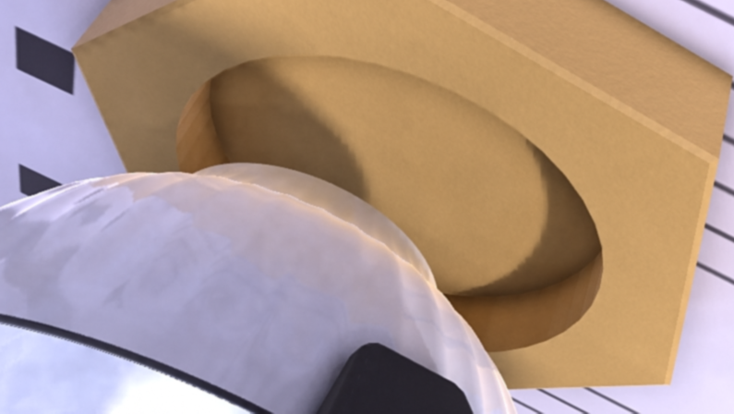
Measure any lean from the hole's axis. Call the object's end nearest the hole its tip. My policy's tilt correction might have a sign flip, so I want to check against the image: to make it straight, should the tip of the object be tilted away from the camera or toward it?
The tip should be tilted toward the camera.
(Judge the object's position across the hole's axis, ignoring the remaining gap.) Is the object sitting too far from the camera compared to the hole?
Yes
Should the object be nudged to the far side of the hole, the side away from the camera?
No
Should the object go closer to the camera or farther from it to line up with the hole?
Closer
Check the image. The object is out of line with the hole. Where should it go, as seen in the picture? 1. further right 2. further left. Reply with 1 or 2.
1
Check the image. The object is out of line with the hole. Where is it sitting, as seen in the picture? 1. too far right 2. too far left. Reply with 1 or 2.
2
